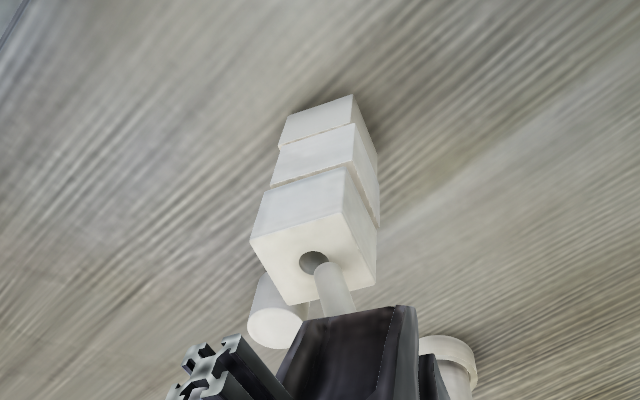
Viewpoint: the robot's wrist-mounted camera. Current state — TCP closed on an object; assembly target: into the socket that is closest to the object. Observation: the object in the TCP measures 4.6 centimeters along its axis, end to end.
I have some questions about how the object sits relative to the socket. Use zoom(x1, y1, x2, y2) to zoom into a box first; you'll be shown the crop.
zoom(250, 230, 380, 360)
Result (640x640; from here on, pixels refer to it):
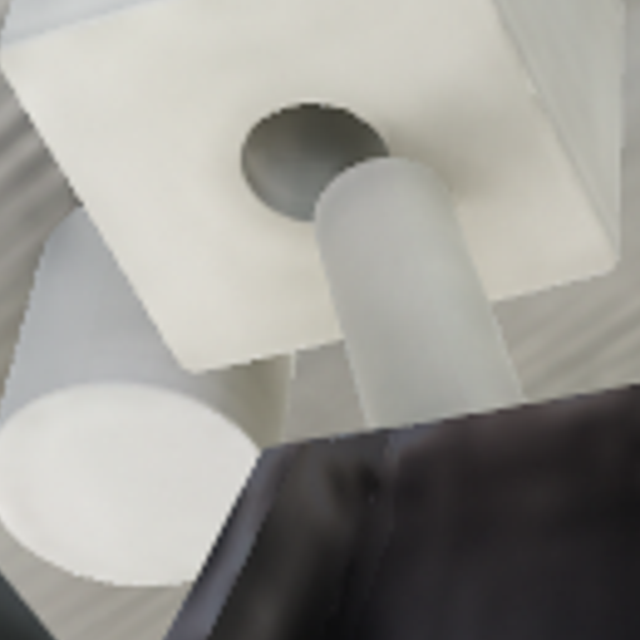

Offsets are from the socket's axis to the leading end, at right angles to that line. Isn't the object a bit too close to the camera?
No

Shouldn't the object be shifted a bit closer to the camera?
Yes

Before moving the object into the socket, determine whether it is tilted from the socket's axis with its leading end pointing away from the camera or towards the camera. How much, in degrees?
Away, 9.1 degrees

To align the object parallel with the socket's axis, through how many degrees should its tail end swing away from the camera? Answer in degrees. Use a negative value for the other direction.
9.1

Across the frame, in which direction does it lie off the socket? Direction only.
right

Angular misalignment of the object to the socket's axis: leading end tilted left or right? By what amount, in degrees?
Left, 14.1 degrees

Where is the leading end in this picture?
[381, 213]

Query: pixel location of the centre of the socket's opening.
[315, 165]

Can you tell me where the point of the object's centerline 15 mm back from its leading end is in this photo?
[430, 364]

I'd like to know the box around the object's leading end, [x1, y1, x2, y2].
[312, 153, 450, 271]

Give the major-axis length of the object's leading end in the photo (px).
141 px

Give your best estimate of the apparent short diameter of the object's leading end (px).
115 px

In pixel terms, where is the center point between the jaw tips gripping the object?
[623, 562]

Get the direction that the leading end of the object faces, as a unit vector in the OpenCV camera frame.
[-0.17, -0.44, 0.88]

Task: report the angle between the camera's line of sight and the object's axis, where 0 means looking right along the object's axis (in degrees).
35.8 degrees

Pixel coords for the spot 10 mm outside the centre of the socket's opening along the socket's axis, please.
[298, 277]

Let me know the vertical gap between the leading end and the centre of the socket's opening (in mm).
2.1 mm

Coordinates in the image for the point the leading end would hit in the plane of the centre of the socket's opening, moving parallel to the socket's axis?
[384, 190]

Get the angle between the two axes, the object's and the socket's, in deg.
16.7 degrees
